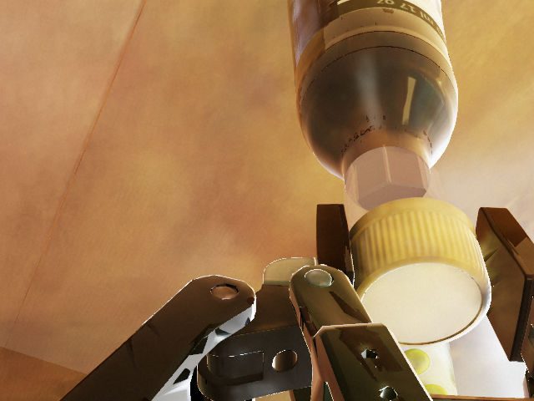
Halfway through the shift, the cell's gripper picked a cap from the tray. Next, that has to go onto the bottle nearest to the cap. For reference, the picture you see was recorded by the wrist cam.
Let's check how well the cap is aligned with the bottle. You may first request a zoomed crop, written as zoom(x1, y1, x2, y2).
zoom(300, 140, 530, 370)
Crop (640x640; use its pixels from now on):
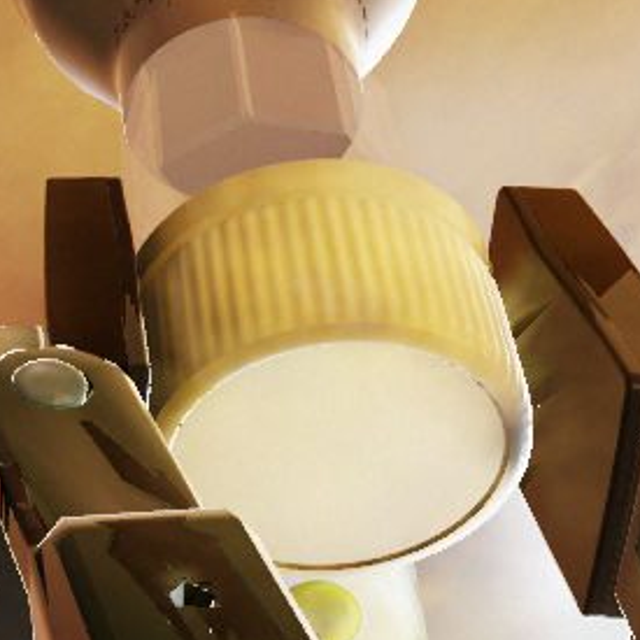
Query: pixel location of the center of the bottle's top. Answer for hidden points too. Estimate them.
(264, 219)
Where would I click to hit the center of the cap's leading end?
(304, 299)
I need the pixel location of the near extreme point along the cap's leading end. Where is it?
(282, 161)
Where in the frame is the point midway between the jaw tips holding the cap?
(292, 275)
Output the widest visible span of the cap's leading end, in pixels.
371
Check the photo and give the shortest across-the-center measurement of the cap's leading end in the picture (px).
262
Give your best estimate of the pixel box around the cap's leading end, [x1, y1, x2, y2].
[121, 157, 490, 424]
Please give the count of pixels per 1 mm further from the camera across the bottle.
7.5
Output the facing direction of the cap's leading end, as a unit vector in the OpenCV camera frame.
[0.04, -0.64, 0.77]
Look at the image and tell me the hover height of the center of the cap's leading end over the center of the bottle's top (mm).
15.4
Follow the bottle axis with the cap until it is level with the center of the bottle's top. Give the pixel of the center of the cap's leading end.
(284, 188)
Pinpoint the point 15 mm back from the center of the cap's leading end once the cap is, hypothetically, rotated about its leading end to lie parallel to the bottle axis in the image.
(325, 424)
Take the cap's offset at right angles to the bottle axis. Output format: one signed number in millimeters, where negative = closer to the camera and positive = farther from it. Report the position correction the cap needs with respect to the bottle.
3.6
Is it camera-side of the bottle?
Yes.
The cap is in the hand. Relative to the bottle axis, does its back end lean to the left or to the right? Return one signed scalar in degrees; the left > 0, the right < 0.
-1
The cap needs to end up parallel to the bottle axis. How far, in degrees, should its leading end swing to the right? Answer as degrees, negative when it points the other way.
1
